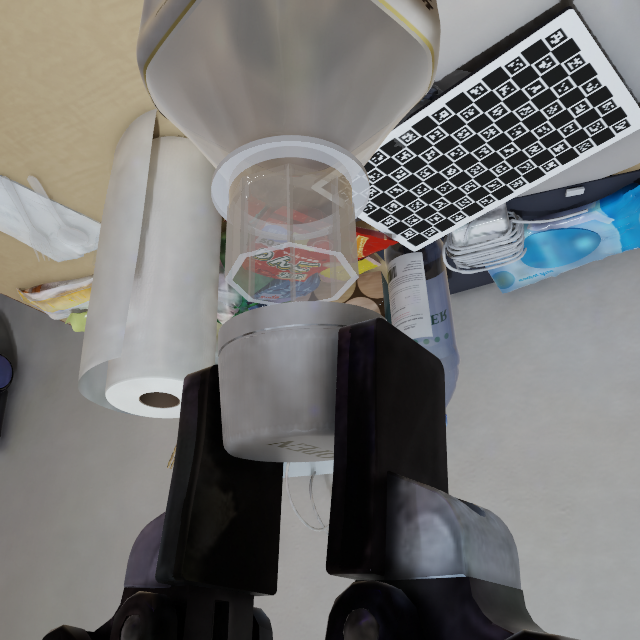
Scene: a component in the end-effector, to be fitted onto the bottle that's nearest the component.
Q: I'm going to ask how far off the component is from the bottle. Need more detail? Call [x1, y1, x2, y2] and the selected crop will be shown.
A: [120, 160, 510, 550]
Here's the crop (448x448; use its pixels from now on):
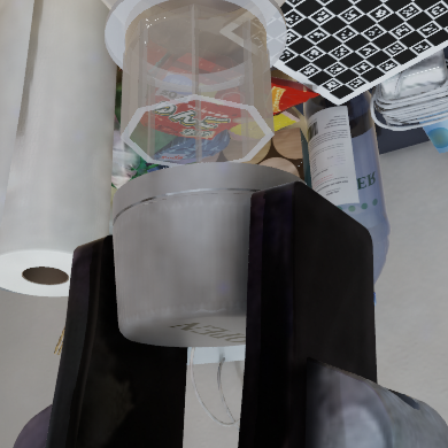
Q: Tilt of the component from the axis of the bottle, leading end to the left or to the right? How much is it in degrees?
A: 1° left
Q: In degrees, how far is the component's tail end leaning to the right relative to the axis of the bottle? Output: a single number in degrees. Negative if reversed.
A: +1
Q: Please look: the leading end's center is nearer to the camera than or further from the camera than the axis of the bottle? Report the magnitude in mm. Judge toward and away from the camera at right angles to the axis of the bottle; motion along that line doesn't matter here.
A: 2.3 mm nearer
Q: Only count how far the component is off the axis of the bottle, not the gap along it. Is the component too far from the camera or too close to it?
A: Too close to the camera, by 2.3 mm.
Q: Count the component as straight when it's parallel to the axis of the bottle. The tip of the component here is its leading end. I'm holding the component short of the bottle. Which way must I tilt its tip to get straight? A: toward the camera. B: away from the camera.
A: B
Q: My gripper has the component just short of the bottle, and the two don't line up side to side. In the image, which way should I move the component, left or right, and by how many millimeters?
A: Left, 2.1 mm
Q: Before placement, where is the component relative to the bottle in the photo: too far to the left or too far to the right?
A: It's too far to the right.
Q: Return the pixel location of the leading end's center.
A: [211, 198]
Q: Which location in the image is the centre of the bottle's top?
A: [197, 135]
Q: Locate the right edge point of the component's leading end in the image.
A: [309, 194]
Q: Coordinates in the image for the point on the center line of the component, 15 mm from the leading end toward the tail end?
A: [215, 292]
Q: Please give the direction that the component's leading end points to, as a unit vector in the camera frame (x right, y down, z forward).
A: [-0.05, -0.94, 0.34]
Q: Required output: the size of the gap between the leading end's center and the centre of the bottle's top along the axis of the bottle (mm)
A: 12.8
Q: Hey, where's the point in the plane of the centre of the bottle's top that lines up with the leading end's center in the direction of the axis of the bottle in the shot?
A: [210, 128]
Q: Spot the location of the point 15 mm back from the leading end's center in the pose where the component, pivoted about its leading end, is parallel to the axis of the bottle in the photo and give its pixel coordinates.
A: [213, 289]
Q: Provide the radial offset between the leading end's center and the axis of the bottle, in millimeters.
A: 3.1
